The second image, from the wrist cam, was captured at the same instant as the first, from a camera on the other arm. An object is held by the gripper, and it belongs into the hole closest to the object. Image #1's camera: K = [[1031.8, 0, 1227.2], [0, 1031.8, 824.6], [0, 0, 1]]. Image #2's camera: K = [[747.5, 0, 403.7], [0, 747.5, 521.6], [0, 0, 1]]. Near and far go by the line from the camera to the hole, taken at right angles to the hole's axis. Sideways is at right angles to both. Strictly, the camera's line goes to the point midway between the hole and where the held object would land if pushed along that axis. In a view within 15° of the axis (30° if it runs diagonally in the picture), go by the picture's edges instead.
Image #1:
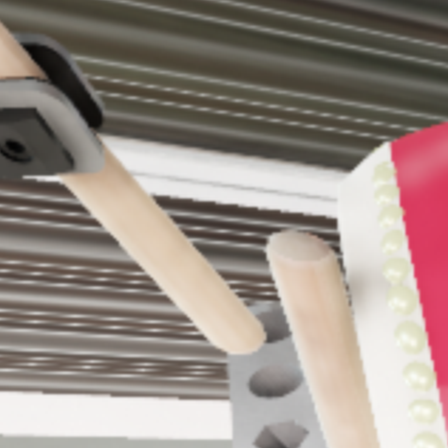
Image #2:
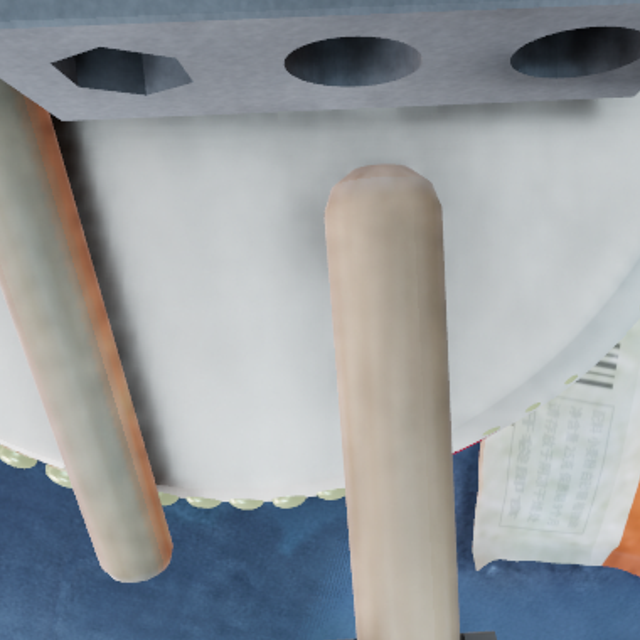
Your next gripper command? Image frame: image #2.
Shift the object 2.8 mm left. Then push it straight in.
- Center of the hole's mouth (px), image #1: [276, 380]
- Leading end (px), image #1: [248, 345]
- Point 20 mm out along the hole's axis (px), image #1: [233, 333]
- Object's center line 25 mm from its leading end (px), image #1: [190, 281]
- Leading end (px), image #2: [380, 170]
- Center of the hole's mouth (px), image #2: [353, 63]
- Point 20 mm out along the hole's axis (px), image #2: [362, 230]
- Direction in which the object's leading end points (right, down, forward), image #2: [-0.06, -0.97, -0.24]
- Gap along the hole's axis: 12.8 mm
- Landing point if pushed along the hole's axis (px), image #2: [375, 62]
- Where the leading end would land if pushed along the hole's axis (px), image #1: [275, 375]

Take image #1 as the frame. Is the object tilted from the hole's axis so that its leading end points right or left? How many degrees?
Left, 0.3°
